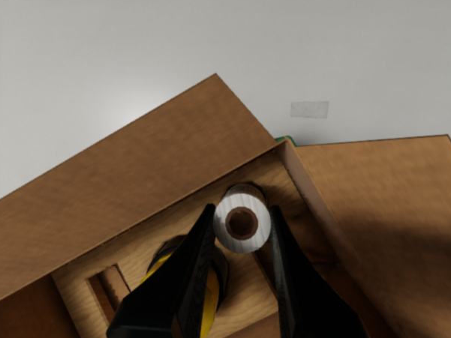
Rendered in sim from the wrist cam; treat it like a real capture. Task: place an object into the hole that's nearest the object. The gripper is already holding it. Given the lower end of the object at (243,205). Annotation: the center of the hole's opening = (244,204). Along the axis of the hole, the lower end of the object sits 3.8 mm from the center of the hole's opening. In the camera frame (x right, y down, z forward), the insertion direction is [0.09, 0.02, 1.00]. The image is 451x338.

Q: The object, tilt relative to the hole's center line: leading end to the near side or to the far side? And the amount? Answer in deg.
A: 4° to the far side

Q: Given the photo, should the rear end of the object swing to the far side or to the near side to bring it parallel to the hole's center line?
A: Far side

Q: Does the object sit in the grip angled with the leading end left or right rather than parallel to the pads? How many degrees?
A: 0°
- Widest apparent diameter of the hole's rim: 49 px
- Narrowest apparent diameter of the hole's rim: 47 px
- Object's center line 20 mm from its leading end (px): (243,212)
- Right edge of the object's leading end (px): (265,208)
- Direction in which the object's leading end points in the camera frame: [0.09, 0.09, 0.99]
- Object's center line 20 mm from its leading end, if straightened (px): (243,213)
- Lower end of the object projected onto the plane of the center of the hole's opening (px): (244,204)
